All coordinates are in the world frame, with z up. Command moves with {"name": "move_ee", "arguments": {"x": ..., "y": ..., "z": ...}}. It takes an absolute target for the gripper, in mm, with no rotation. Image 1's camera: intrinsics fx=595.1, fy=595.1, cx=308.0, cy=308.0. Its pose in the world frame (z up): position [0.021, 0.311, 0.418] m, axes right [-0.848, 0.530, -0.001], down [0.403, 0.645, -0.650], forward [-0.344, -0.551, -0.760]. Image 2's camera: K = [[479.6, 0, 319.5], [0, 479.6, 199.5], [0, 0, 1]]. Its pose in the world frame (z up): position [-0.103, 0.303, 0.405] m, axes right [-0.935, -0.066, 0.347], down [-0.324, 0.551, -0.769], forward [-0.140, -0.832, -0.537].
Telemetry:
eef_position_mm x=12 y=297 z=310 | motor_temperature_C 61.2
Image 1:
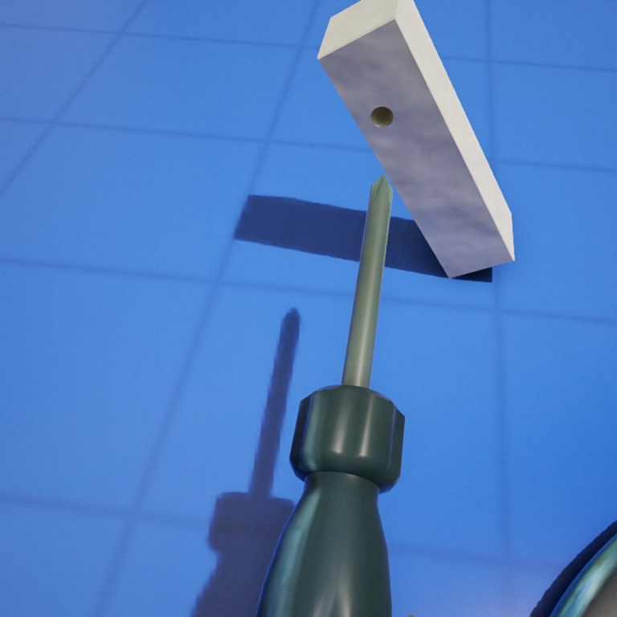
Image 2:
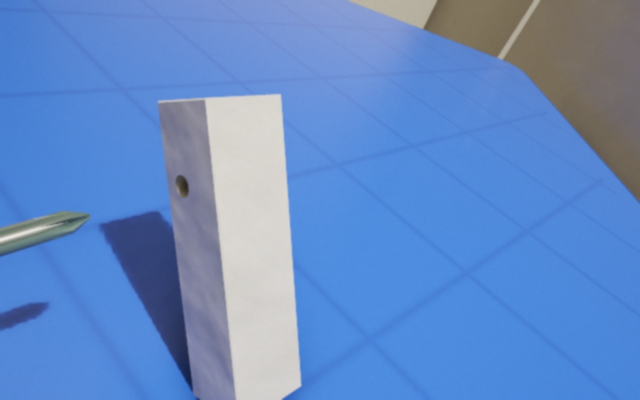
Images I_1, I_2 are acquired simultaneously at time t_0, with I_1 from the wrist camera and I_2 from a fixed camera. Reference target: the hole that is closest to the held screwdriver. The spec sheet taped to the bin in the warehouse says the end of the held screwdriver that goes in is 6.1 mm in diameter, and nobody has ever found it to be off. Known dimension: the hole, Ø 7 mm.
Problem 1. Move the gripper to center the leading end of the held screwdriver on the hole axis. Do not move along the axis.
{"name": "move_ee", "arguments": {"x": 14, "y": 295, "z": 311}}
